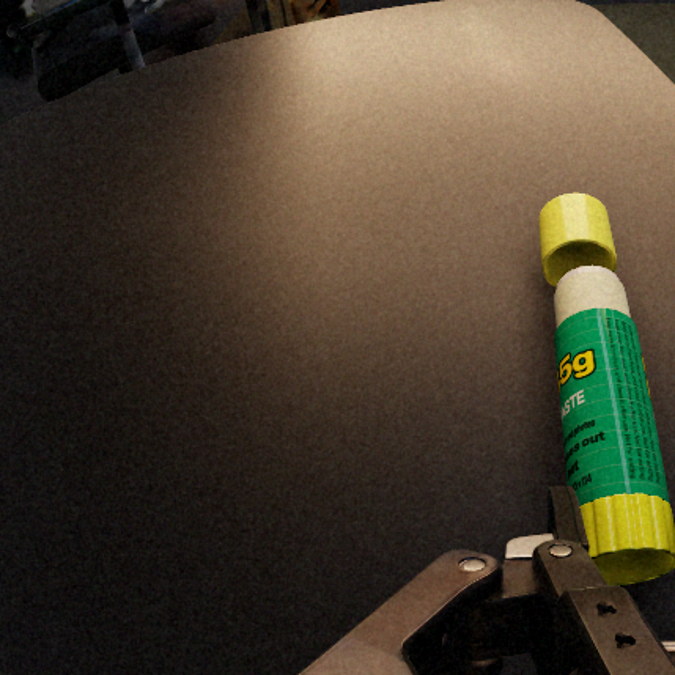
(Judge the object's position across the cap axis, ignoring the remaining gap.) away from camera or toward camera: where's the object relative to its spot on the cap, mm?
toward camera, 2.3 mm
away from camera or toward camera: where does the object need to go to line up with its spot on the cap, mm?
away from camera, 2.3 mm
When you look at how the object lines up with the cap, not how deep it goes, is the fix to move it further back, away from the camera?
Yes
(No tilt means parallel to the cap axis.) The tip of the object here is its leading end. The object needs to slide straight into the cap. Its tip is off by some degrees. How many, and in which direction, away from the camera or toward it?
3 degrees, away from the camera.
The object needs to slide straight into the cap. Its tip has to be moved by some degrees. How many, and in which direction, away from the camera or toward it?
3 degrees, toward the camera.
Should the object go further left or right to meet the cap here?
left
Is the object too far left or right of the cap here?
right
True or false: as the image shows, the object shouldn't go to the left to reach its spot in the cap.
False
